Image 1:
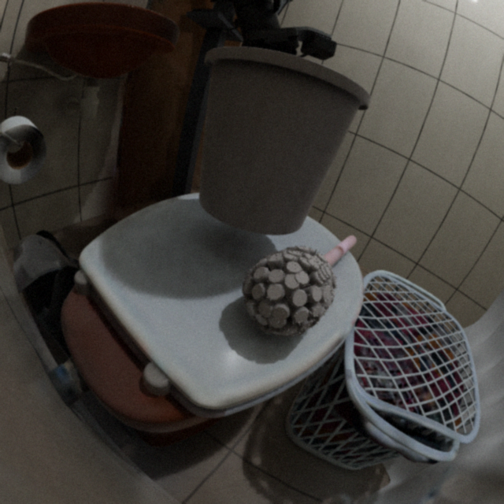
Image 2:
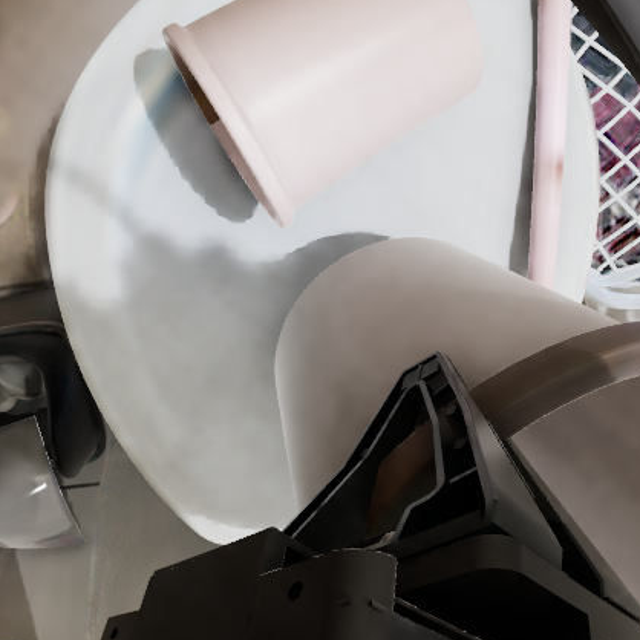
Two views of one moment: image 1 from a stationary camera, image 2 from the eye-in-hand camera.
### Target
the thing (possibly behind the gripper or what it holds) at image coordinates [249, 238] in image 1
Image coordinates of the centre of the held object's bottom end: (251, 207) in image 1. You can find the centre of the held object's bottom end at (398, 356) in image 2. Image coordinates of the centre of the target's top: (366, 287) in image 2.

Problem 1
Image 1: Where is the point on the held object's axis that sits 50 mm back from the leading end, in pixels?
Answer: (261, 170)
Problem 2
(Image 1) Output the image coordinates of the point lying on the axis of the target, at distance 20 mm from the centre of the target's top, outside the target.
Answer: (252, 226)
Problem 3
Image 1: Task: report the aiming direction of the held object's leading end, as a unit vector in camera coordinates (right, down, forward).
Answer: [-0.24, 0.81, 0.53]
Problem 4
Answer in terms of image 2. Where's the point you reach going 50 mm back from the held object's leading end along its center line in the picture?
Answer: (435, 404)
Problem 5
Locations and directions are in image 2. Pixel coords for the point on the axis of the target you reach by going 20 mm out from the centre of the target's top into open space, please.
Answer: (377, 299)
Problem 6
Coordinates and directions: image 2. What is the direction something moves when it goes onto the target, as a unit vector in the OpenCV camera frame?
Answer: [-0.38, -0.33, 0.86]
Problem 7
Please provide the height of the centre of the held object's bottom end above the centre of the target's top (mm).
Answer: 55.3 mm
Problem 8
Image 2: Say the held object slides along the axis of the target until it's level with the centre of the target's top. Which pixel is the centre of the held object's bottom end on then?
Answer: (366, 317)
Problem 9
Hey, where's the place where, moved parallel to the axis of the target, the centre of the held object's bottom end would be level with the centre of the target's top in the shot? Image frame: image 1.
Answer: (241, 242)
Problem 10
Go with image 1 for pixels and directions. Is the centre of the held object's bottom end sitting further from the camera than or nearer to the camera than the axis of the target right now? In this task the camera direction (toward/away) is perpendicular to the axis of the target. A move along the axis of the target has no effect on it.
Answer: Nearer
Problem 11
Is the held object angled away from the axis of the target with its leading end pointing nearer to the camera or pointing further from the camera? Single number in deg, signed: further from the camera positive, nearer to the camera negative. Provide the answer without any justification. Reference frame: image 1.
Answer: 0.2
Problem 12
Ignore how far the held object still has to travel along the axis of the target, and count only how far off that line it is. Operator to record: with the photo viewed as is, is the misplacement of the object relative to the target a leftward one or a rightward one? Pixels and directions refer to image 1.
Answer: Leftward
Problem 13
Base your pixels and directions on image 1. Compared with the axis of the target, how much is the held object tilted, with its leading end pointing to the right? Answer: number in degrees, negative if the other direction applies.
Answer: 0.9
